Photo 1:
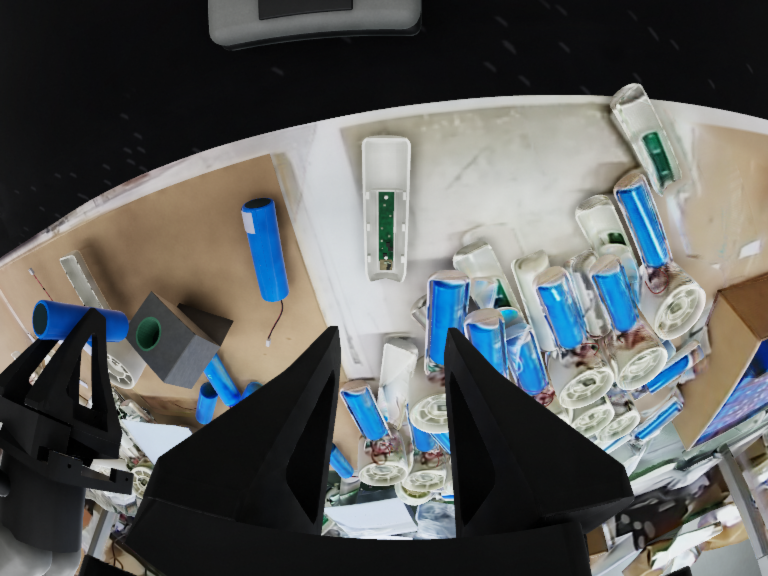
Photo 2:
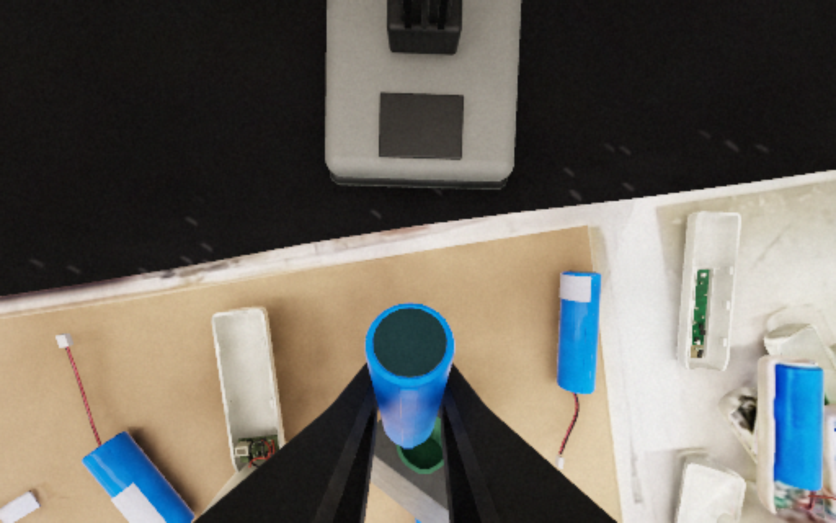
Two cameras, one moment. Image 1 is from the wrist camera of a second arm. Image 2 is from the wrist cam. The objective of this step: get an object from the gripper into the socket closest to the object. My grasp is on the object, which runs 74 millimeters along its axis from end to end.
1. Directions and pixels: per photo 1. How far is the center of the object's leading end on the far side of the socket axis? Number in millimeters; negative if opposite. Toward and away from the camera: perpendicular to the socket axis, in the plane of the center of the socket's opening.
7

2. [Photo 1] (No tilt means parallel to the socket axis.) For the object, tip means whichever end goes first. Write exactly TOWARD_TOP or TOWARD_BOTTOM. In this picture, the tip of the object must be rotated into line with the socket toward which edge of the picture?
TOWARD_BOTTOM

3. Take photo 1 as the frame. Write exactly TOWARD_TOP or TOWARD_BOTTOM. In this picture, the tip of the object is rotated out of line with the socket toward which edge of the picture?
TOWARD_TOP
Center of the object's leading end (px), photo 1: (119, 326)
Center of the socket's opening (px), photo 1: (148, 333)
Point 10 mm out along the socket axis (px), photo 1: (140, 330)
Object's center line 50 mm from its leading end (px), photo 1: (68, 322)
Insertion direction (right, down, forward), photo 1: [0.02, 0.36, 0.93]
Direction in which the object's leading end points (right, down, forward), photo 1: [0.02, 0.14, 0.99]
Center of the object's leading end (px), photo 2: (408, 418)
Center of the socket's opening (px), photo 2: (424, 441)
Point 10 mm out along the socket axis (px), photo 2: (424, 431)
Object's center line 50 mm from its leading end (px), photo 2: (409, 376)
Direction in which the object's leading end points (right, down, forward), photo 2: [-0.03, 0.64, 0.76]
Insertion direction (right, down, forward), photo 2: [-0.03, 0.80, 0.59]
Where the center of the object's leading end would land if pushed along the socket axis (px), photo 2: (408, 446)
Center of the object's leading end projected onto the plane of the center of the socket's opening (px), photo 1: (140, 336)
